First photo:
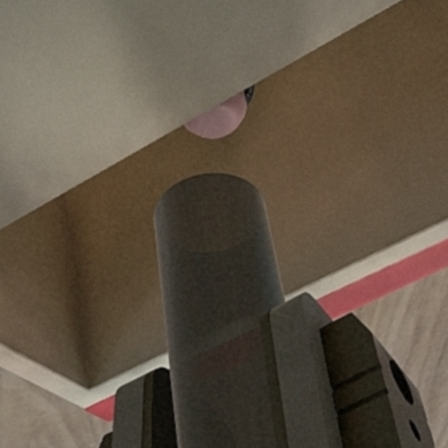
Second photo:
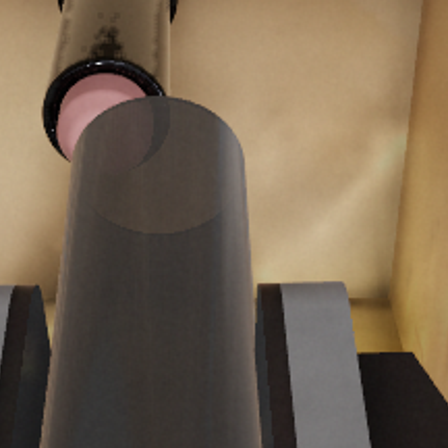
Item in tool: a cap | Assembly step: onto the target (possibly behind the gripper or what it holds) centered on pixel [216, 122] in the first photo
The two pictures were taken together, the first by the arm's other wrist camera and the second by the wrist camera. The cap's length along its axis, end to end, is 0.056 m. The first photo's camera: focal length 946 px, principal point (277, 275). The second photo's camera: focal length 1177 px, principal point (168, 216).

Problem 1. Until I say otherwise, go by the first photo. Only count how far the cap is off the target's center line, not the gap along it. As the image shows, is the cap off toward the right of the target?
No
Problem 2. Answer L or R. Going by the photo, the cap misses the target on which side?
L
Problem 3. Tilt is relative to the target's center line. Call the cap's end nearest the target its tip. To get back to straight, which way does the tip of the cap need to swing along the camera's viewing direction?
Toward the camera
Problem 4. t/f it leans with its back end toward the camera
true
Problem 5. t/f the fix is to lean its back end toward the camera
false
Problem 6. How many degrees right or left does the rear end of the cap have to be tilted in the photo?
2° right.
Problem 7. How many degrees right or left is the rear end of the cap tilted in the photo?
2° left.
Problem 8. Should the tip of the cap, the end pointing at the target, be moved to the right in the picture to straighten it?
No
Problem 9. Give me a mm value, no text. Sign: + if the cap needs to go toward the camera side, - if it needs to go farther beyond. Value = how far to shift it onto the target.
7
